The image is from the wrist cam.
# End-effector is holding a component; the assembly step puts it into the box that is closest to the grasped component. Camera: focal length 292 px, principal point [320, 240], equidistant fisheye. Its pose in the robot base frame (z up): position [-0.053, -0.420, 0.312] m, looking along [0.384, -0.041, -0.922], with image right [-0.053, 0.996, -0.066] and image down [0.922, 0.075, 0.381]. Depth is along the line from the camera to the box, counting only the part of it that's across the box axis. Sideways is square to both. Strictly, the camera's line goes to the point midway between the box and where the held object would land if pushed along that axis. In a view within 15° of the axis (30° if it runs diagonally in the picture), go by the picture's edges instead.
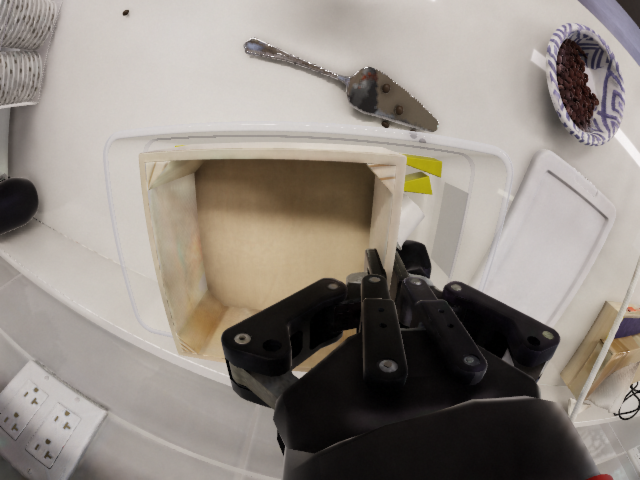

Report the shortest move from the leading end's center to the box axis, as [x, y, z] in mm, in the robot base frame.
[22.4, 2.3, 0.0]
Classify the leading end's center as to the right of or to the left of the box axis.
left
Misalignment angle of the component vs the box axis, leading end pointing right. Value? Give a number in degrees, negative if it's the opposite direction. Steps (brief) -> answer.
Leading end at [282, 236]
50 mm back along its center line: [268, 270]
If it were straight, that would be at [266, 270]
The difference has a component of 1.7 px right
At about 1.79 px/mm, that's 1.7 / 1.79 = 0.9 mm
Its rear end leans asin(0.9 / 50) = 1° that way, so its leading end points left
Answer: -1
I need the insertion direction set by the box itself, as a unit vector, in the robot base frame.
[0.00, 0.00, -1.00]
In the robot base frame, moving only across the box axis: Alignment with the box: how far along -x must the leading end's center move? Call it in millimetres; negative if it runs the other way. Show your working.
Move right ≈ 10.0 mm, along [0.35, 0.94, 0.00]
Move to the far side ≈ 20.1 mm, along [0.94, -0.35, 0.00]
x: 10.0 × 0.35 + 20.1 × 0.94 = 22.4 mm
Answer: -22.4
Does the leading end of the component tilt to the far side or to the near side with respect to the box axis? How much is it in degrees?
1 degree to the far side
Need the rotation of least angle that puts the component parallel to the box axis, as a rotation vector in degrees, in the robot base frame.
[1, 0, 0]
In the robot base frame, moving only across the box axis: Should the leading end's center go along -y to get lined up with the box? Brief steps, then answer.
Move right ≈ 10.0 mm, along [0.35, 0.94, 0.00]
Move to the far side ≈ 20.1 mm, along [0.94, -0.35, 0.00]
y: 10.0 × 0.94 + 20.1 × -0.35 = 2.4 mm
Answer: no
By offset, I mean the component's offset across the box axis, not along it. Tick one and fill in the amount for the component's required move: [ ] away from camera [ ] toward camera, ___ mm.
Away from camera, 20.1 mm
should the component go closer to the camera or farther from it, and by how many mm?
farther from the camera, 20.1 mm
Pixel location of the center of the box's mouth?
[286, 261]
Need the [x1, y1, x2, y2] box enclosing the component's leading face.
[191, 144, 384, 316]
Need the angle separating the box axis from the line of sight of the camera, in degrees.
29
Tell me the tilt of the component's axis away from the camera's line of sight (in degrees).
24
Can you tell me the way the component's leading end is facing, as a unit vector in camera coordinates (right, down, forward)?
[0.04, -0.38, 0.92]
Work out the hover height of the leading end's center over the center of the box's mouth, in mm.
5.9
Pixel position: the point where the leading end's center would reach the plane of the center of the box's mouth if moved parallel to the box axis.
[283, 233]
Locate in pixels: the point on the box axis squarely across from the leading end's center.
[285, 265]
